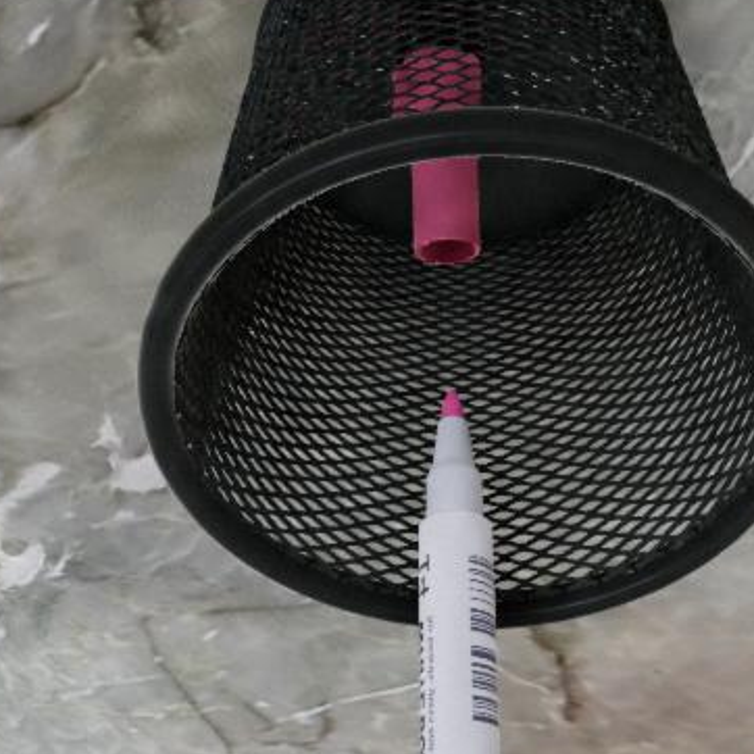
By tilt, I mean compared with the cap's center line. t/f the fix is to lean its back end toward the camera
false
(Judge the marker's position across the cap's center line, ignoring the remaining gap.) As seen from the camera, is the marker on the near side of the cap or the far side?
far
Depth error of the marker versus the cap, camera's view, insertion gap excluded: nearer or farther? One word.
farther
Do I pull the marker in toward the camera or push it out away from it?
Pull it in toward the camera, 1.5 mm.
